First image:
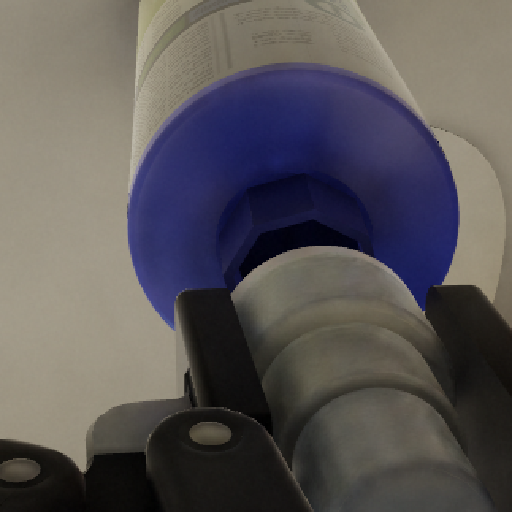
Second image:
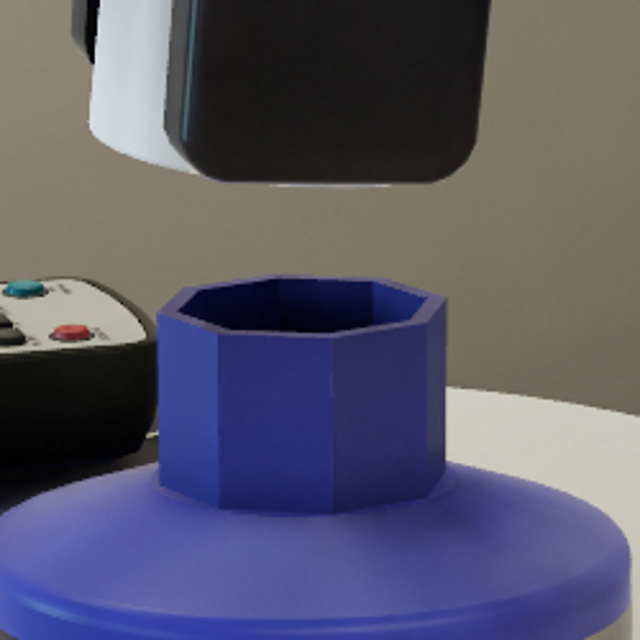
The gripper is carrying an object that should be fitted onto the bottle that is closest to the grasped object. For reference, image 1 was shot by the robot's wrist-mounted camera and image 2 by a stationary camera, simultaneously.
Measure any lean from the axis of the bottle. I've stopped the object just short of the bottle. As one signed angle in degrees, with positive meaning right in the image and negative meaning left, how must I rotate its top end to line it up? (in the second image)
-7°
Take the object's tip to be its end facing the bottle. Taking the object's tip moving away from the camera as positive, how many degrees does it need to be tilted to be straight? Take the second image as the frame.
-2°
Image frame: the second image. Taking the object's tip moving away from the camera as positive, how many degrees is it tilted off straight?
2°
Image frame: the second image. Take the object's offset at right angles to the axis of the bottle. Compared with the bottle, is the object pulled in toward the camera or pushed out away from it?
Pulled in
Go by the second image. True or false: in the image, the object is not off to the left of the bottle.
False
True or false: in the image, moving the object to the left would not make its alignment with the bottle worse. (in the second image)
False
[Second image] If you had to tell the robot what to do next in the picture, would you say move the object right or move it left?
I'd say move it right.
